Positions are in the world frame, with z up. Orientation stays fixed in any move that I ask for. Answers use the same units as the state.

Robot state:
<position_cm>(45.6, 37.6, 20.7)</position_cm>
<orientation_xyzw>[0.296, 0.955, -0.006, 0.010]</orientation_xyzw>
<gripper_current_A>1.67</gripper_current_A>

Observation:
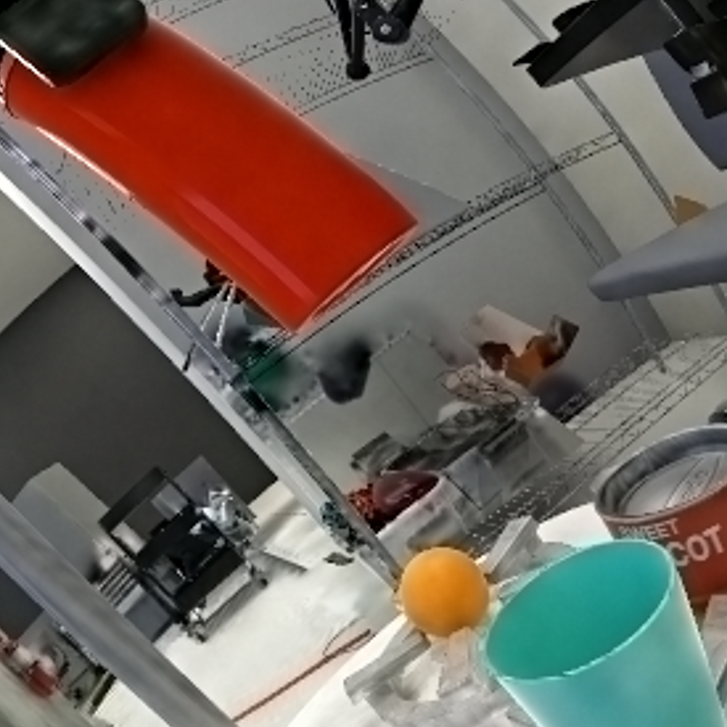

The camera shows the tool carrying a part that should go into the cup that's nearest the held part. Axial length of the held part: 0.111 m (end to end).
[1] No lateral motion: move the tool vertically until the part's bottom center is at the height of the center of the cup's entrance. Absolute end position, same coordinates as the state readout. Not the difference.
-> (45.6, 37.6, 12.5)
